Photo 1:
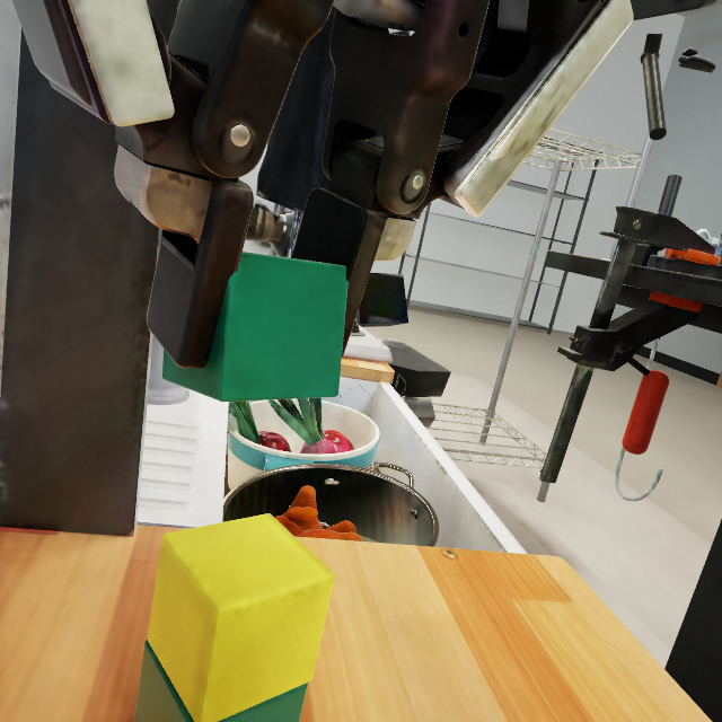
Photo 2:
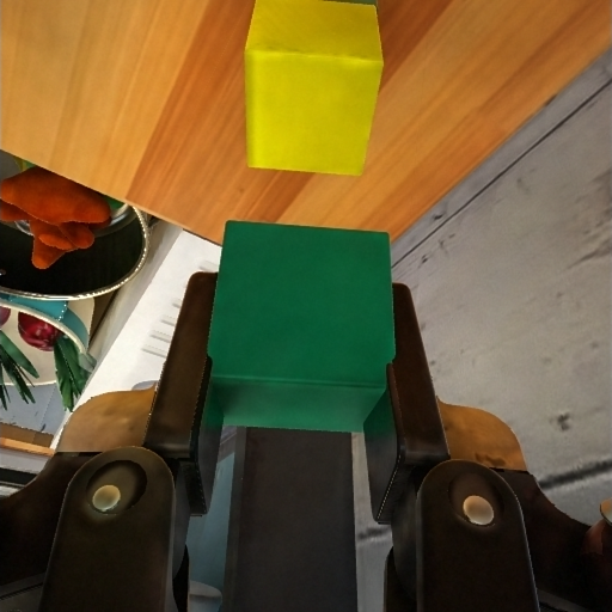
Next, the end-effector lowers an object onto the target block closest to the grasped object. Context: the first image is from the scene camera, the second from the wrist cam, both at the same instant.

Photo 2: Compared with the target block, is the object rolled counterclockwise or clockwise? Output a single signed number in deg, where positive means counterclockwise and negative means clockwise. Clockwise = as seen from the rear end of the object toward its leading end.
0
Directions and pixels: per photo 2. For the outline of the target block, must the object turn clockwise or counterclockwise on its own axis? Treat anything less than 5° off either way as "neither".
neither
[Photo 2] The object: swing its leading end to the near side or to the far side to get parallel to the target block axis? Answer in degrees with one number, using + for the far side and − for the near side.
10
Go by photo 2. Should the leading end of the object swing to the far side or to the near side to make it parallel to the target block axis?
Far side
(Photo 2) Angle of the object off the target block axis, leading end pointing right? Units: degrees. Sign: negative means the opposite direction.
0
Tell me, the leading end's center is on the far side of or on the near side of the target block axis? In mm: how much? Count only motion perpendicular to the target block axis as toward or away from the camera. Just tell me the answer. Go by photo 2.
10.5 mm to the far side
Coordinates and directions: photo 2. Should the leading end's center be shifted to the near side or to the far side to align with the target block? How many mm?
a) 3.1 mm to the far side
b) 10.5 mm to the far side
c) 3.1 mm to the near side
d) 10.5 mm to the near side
d
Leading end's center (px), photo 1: (249, 388)
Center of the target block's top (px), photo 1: (248, 553)
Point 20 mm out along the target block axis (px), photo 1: (263, 473)
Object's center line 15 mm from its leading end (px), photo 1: (254, 322)
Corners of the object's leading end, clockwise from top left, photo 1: (160, 379), (270, 377), (339, 397), (221, 403)
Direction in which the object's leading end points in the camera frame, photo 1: [-0.09, 0.99, 0.10]
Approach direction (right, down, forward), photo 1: [-0.20, 0.95, 0.23]
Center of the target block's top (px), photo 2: (309, 120)
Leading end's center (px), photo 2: (303, 267)
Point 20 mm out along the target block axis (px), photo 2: (306, 174)
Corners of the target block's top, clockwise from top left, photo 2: (243, 49), (385, 62), (362, 177), (246, 168)
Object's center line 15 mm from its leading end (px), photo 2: (299, 335)
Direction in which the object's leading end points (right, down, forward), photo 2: [0.04, -0.88, 0.46]
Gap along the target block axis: 36.2 mm
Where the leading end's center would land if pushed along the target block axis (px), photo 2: (307, 159)
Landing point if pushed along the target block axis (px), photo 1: (225, 530)
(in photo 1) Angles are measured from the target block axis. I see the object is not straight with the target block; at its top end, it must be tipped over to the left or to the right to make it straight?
It must be tipped to the right.
